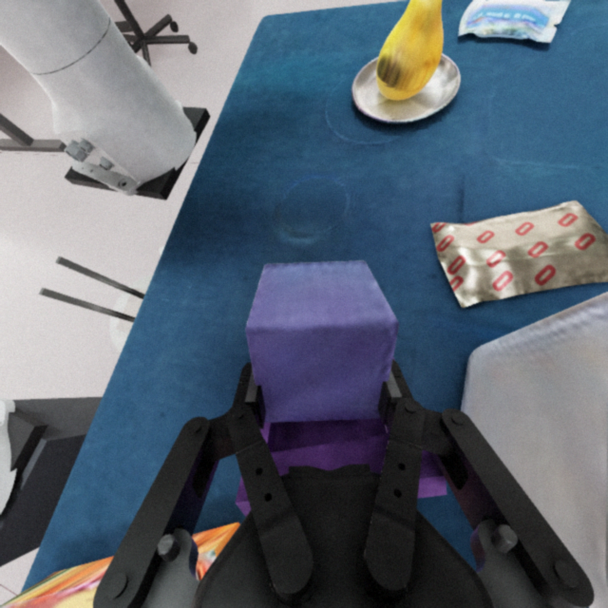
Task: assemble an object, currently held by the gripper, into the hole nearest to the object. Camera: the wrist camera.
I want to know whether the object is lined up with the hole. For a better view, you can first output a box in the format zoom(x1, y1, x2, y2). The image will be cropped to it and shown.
zoom(210, 220, 520, 530)
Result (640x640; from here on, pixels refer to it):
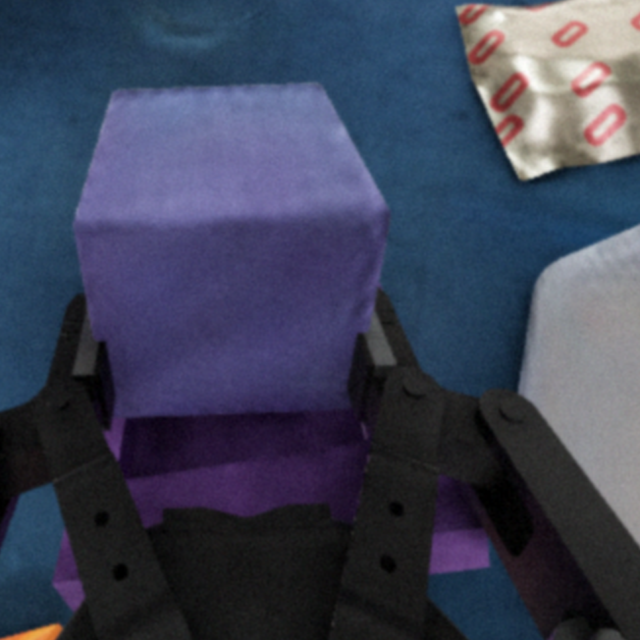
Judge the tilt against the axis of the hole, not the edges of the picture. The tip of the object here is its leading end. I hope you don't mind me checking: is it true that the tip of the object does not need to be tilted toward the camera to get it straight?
No
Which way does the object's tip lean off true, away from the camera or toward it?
Away
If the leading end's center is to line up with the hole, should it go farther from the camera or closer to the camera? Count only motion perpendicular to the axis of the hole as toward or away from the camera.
closer
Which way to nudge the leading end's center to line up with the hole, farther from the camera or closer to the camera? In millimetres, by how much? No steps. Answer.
closer, 5.0 mm
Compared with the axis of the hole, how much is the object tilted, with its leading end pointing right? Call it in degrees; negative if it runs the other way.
-13
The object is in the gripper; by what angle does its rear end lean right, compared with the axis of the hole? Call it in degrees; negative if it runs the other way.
13
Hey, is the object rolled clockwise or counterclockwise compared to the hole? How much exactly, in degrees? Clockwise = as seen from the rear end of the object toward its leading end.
counterclockwise, 1°
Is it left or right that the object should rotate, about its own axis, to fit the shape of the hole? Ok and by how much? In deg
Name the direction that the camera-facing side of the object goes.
left, 1°
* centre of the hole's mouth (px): (232, 359)
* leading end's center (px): (222, 319)
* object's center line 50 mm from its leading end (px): (221, 198)
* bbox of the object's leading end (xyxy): [106, 246, 353, 420]
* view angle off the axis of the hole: 45°
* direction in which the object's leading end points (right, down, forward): [0.03, 0.85, 0.53]
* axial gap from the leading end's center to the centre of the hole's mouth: 13.5 mm
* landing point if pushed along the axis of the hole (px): (232, 347)
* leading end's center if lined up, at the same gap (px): (222, 330)
